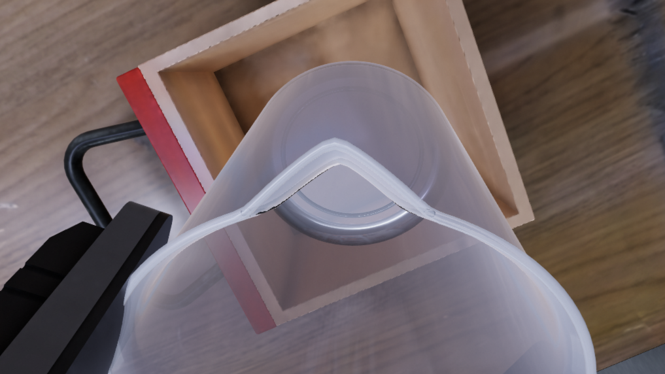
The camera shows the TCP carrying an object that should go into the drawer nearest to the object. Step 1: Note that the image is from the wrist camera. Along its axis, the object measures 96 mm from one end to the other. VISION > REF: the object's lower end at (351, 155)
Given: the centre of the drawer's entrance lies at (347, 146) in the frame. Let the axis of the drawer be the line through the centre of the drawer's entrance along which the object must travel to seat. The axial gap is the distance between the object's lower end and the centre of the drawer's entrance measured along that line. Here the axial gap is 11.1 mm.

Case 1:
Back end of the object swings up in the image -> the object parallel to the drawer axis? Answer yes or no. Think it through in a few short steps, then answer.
Leading end at (351, 155)
50 mm back along its center line: (348, 238)
If it were straight, that would be at (367, 193)
The difference has a component of 47.3 px down in the image
At about 3.92 px/mm, that's 47.3 / 3.92 = 12.1 mm
Its back end leans asin(12.1 / 50) = 14° that way, so its leading end points up in the image
Final answer: Yes
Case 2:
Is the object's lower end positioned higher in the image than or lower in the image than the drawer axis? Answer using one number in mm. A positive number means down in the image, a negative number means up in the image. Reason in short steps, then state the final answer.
Leading end at (351, 155), drawer at (347, 146)
Gap along the axis ≈ 11.1 mm
Pushed straight in, it lands at (349, 150)
Its miss has a component of 3.9 px down in the image
Scale that way ≈ 2.68 px/mm
Offset = 3.9 / 2.68 = 1.5 mm
Final answer: 1.5
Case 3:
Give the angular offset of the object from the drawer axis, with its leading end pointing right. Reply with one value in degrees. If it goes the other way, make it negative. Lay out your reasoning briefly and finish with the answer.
Leading end at (351, 155)
50 mm back along its center line: (348, 238)
If it were straight, that would be at (367, 193)
The difference has a component of 17.6 px left
At about 4.11 px/mm, that's 17.6 / 4.11 = 4.3 mm
Its back end leans asin(4.3 / 50) = 5° that way, so its leading end points right
Final answer: 5
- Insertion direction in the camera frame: [-0.03, -0.25, 0.97]
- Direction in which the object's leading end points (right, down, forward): [0.05, -0.48, 0.88]
